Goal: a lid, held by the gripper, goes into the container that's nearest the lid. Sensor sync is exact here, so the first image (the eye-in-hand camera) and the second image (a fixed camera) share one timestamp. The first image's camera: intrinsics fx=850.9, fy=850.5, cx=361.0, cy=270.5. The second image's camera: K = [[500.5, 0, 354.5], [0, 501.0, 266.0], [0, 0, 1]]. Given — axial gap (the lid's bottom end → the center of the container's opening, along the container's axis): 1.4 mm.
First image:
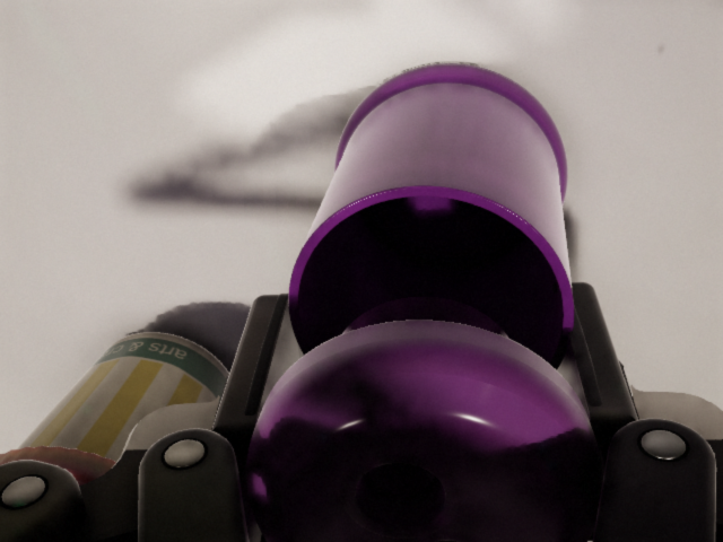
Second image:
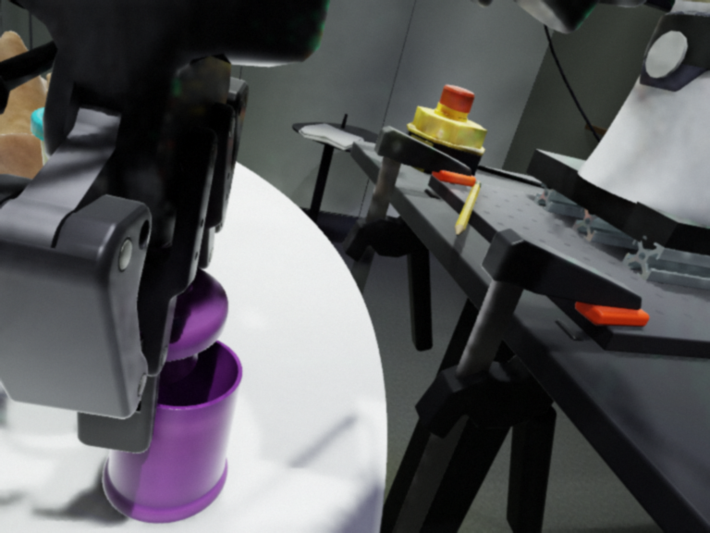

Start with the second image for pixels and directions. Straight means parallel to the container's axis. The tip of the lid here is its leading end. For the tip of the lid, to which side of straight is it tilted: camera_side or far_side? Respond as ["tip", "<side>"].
["tip", "far_side"]
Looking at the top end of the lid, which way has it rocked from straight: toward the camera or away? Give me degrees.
Toward the camera, 4°
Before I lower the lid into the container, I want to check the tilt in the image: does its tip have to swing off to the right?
No
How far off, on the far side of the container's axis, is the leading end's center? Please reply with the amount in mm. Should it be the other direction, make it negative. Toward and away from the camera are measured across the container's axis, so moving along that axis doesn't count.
+2.9
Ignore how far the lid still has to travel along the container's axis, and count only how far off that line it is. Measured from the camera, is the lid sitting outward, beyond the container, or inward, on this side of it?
Outward
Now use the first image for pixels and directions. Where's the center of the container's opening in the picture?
(427, 317)
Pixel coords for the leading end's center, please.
(424, 375)
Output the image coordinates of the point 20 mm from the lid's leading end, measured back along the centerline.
(422, 468)
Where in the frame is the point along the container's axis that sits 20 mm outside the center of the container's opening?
(414, 401)
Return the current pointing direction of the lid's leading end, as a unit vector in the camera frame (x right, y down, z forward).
[0.08, -0.52, 0.85]
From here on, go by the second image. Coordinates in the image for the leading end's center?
(154, 356)
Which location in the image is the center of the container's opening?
(181, 366)
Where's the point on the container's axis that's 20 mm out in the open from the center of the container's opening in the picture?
(187, 319)
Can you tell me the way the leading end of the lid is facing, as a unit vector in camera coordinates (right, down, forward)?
[-0.23, 0.84, 0.48]
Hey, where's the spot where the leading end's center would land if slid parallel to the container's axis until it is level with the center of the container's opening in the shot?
(154, 360)
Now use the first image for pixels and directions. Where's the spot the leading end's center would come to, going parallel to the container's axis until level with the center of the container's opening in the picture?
(424, 370)
